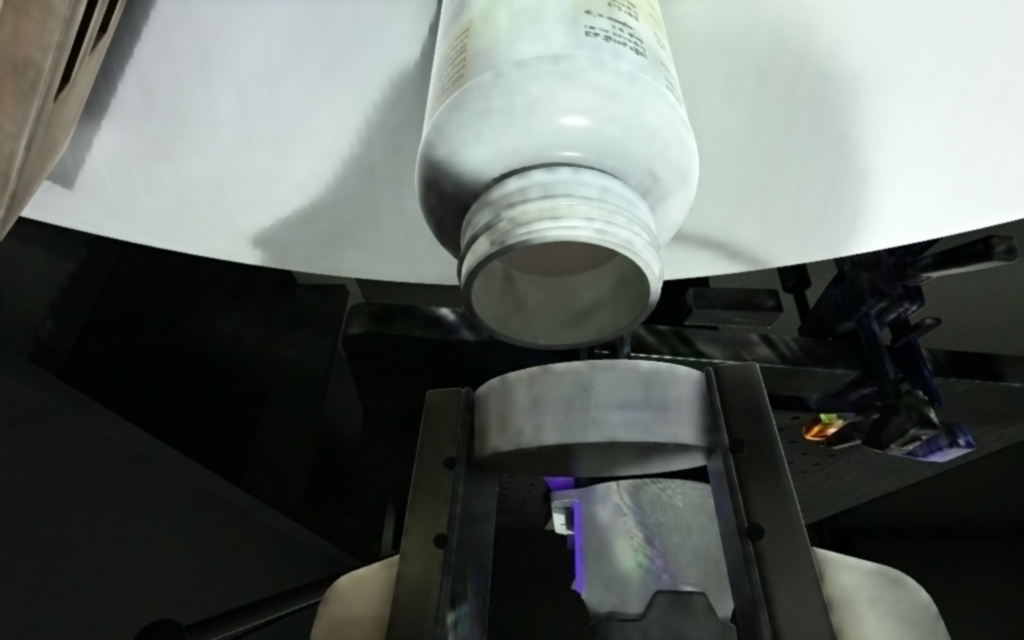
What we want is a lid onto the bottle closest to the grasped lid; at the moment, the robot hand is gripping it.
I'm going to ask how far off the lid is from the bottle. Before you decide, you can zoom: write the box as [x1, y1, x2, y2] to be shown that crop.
[360, 170, 780, 590]
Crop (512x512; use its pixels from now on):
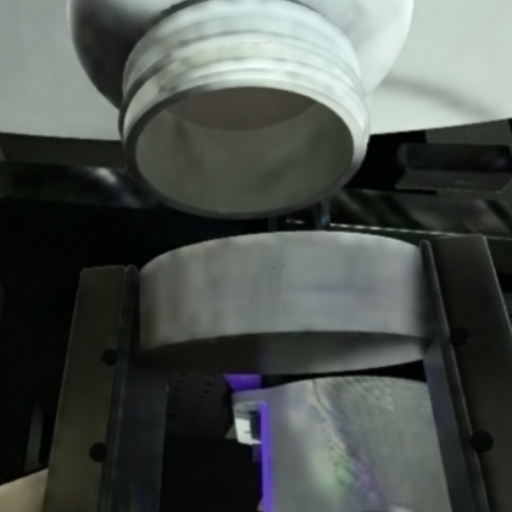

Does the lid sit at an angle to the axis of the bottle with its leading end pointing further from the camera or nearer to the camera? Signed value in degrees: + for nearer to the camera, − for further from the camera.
11.2

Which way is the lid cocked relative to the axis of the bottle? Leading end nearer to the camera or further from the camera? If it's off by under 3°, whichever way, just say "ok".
Nearer

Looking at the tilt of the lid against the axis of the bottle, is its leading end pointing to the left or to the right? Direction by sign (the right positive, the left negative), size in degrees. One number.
0.0

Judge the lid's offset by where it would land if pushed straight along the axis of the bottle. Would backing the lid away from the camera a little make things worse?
Yes

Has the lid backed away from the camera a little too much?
Yes
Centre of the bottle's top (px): [242, 159]
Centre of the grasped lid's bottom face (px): [281, 275]
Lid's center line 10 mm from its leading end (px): [286, 348]
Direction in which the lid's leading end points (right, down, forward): [-0.01, -0.92, 0.38]
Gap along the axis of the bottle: 15.7 mm
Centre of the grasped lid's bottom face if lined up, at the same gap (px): [247, 256]
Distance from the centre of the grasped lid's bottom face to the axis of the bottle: 7.8 mm
